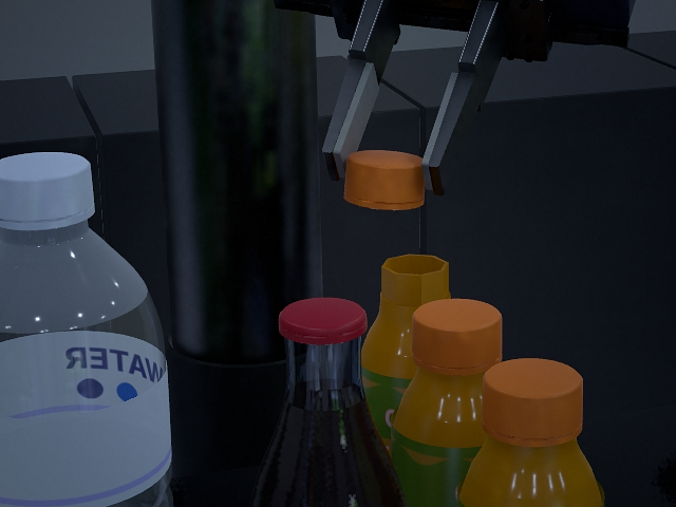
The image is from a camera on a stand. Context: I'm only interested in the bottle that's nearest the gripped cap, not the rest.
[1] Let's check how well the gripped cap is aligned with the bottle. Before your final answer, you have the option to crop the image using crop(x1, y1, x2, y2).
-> crop(310, 130, 510, 330)
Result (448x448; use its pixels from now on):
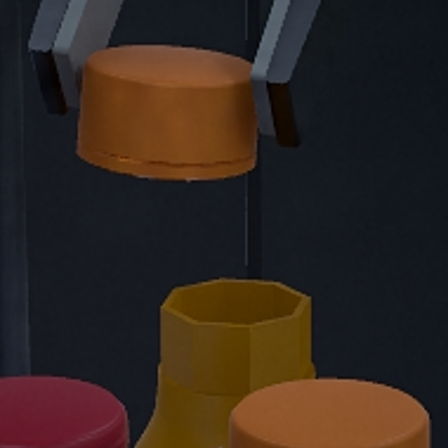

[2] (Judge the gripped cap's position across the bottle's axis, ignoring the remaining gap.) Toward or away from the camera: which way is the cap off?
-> Away from the camera

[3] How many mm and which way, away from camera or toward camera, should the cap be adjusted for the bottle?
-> 15.6 mm toward the camera.

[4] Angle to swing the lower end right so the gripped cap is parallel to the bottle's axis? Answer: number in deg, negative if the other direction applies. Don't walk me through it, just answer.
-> 5

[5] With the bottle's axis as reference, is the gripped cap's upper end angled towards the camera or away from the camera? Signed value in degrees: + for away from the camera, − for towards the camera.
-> 3
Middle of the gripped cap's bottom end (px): [165, 159]
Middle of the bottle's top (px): [236, 302]
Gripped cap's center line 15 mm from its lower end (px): [172, 78]
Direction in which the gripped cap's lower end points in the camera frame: [-0.06, 0.96, 0.27]
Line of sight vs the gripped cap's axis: 77°
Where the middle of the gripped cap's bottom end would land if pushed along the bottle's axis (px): [167, 275]
